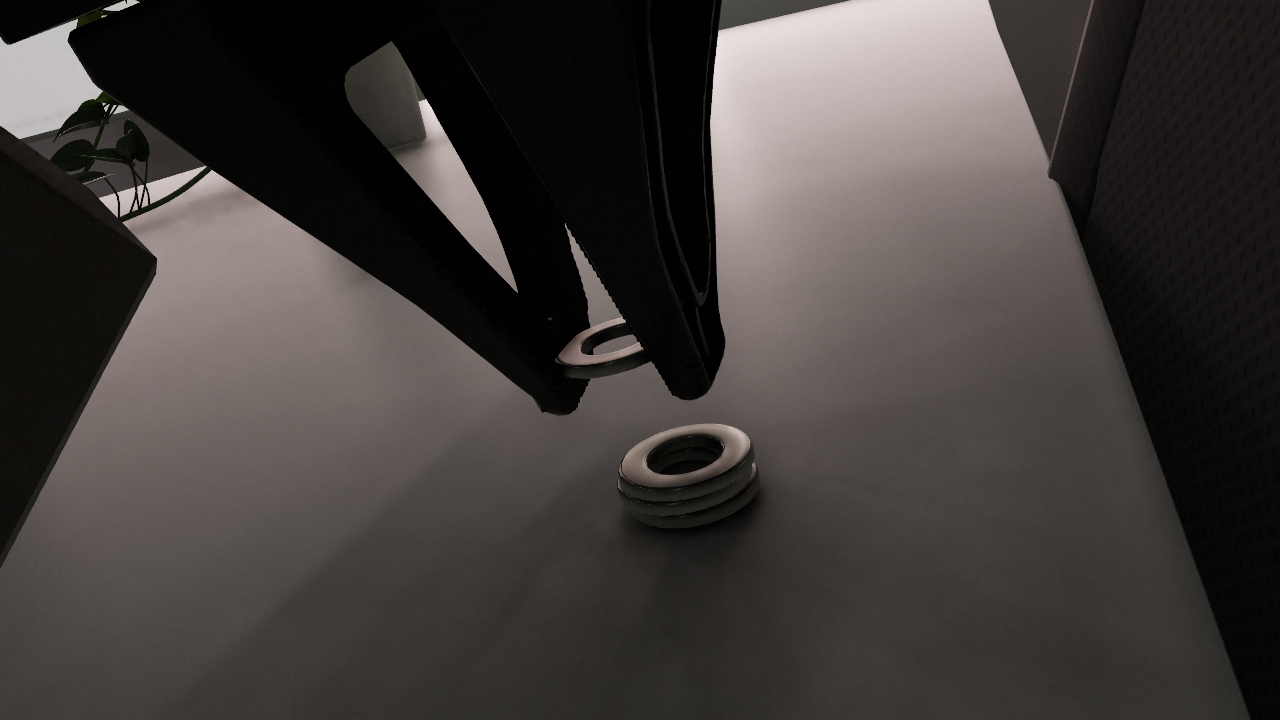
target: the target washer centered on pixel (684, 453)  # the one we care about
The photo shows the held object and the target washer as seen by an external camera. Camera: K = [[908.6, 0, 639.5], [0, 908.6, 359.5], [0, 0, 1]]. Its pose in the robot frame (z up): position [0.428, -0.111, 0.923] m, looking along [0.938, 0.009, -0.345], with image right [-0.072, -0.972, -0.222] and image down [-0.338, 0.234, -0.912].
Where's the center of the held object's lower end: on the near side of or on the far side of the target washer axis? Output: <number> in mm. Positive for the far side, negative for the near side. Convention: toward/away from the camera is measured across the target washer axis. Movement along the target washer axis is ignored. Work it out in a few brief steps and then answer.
Bottom at [619, 349], target washer at [684, 453]
Gap along the axis ≈ 13.2 mm
Pushed straight on, it lands at [639, 428]
Its miss has a component of 35.3 px to the far side
Scale that way ≈ 2.91 px/mm
Offset = 35.3 / 2.91 = 12.1 mm
Final answer: 12.1
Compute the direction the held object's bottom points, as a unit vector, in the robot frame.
[0.00, -0.06, -1.00]
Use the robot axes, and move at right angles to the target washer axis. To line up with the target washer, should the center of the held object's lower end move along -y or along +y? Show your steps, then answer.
Move right ≈ 5.6 mm, along [0.01, -1.00, 0.00]
Move to the far side ≈ -12.1 mm, along [1.00, 0.01, 0.00]
y: 5.6 × -1.0 + -12.1 × 0.01 = -5.7 mm
Final answer: -y
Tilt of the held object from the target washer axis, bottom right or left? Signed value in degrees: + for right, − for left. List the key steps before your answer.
Bottom at [619, 349]
10 mm back along its center line: [599, 287]
If it were straight, that would be at [603, 286]
The difference has a component of 3.9 px left
At about 6.86 px/mm, that's 3.9 / 6.86 = 0.6 mm
Its top leans asin(0.6 / 10) = 3° that way, so its bottom points right
Final answer: 3
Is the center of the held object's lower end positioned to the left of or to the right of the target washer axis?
left
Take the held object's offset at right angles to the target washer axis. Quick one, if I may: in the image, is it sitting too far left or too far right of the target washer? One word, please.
left
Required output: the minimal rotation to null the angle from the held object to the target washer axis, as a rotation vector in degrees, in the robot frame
[3, 0, 0]
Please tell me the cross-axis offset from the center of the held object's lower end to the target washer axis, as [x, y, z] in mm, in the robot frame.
[-12.1, -5.7, 0.0]
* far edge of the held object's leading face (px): [615, 329]
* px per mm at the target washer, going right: 7.0
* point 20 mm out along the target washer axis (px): [653, 323]
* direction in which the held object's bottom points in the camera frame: [0.28, 0.90, 0.34]
